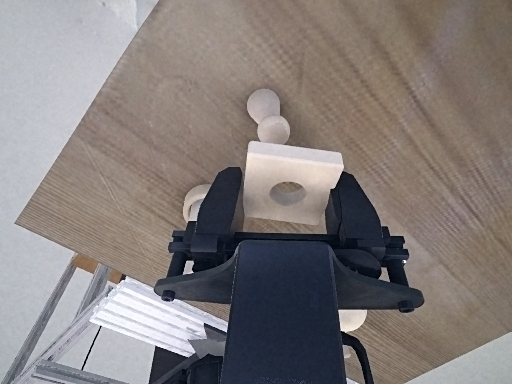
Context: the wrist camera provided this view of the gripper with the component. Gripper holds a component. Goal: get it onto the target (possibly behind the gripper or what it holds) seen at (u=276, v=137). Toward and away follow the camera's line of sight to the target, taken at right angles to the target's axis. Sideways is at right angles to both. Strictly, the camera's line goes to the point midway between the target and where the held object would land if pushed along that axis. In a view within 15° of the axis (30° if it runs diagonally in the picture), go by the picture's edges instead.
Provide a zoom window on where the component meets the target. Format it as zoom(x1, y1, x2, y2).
zoom(210, 80, 380, 250)
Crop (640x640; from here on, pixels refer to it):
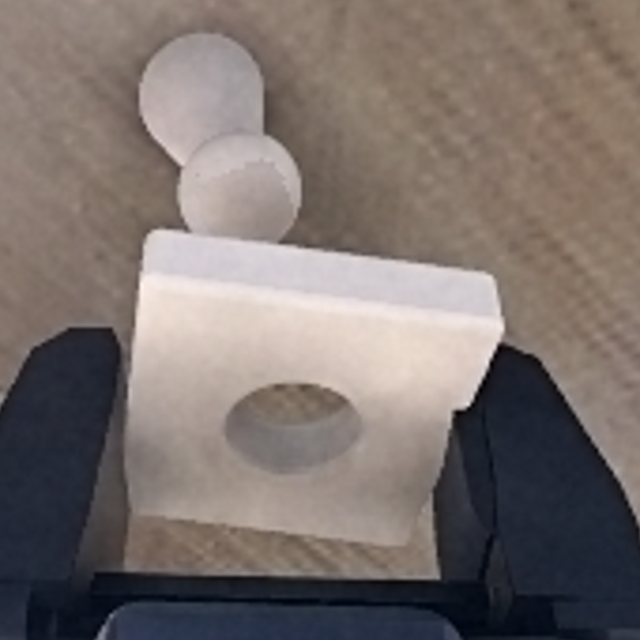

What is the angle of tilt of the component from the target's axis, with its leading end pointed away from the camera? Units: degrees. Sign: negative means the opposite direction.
-10

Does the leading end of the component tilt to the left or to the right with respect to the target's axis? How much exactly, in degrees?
14° right

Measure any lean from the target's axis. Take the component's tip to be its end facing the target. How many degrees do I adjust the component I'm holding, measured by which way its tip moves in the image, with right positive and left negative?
-14°

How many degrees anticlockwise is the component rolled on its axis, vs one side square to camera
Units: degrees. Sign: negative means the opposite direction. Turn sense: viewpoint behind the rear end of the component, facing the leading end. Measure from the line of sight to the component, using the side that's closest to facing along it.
-10

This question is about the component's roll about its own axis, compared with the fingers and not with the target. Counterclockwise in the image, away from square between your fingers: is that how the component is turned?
No

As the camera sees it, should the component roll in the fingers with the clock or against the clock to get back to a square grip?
against the clock

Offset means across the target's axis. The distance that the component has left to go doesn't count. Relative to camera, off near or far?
Far

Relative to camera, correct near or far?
Near

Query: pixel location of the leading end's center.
(290, 374)

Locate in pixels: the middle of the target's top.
(248, 216)

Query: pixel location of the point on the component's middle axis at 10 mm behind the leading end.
(290, 429)

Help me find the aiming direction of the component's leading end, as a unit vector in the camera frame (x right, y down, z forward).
[0.07, -0.74, 0.66]

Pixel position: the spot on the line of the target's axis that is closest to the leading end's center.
(287, 313)

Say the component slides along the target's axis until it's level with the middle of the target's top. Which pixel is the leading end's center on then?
(252, 272)
